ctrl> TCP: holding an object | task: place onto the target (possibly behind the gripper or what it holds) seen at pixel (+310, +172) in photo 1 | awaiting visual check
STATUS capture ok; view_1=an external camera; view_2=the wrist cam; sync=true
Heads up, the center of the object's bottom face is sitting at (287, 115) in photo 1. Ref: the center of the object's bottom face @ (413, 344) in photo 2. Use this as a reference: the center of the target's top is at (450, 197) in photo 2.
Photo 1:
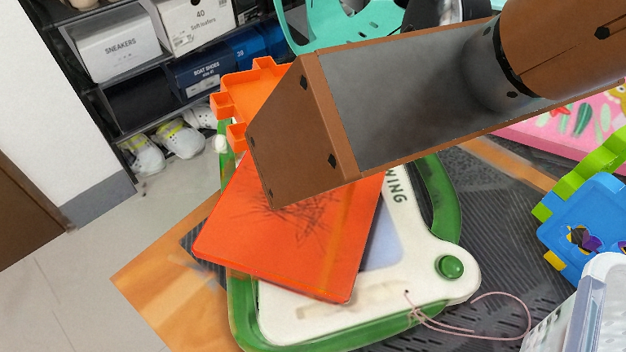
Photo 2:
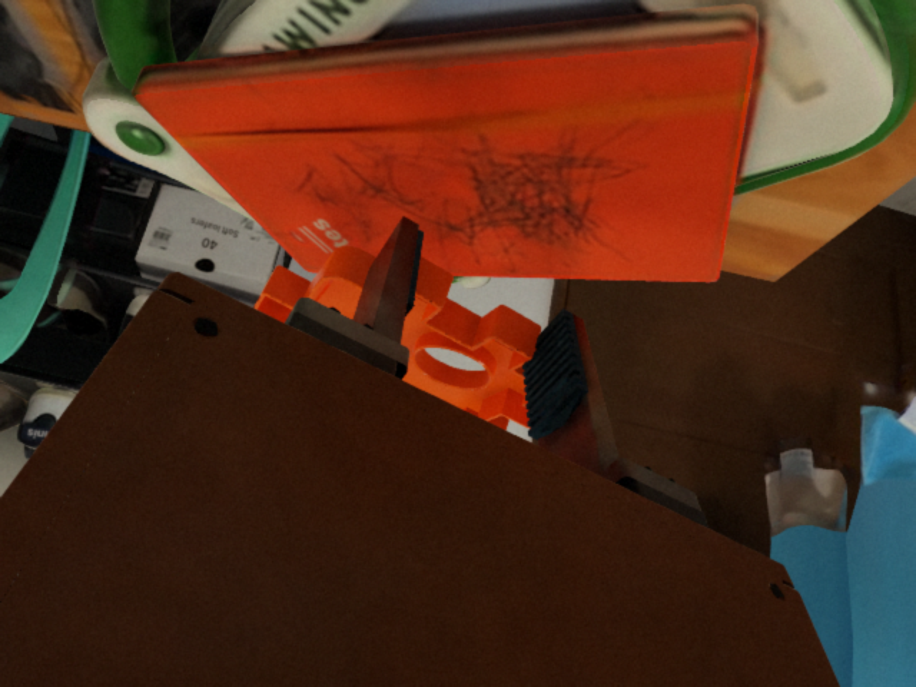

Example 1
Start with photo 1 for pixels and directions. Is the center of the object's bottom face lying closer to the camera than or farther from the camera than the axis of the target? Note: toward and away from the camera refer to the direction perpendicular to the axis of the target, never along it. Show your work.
Photo 1: leading end at (287, 115), target at (310, 172)
Photo 2: leading end at (413, 344), target at (450, 197)
Let g be the gap along the axis, d the offset away from photo 1's camera, and s the offset to the right in photo 1
s ≈ -18.8 mm
In photo 1 it looks 49.7 mm out along the axis: 0.59 g + 0.8 d + 0.03 s = 49.7
In photo 2 it looks 61.7 mm out along the axis: 0.83 g + 0.39 d - 0.4 s = 61.7
Solving: g = 54.7 mm, d = 22.5 mm
So: farther
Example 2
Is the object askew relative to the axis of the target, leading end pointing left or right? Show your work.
Leading end at (287, 115)
10 mm back along its center line: (289, 106)
If it were straight, that would be at (287, 106)
The difference has a component of 2.0 px right
At about 1.18 px/mm, that's 2.0 / 1.18 = 1.7 mm
Its tail end leans asin(1.7 / 10) = 10° that way, so its leading end points left
So: left
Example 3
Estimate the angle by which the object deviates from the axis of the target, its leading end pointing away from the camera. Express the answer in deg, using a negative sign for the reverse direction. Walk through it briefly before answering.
If it were straight, the object would be seen about 45° from end-on
It's seen about 46° from end-on
Its tail end leans 46 - 45 = 1° farther from the camera, so its leading end points closer to the camera
So: -1
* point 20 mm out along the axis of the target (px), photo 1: (310, 159)
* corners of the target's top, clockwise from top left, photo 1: (283, 85), (402, 114), (349, 301), (190, 248)
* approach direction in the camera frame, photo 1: [-0.01, 0.59, 0.81]
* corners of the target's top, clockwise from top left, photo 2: (125, 90), (762, 33), (716, 284), (304, 274)
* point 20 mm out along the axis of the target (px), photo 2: (441, 239)
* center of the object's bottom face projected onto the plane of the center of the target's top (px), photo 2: (437, 231)
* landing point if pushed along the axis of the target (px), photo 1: (290, 155)
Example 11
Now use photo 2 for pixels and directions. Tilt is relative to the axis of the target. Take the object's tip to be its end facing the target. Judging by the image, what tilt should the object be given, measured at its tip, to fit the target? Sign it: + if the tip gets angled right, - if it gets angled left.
-8°
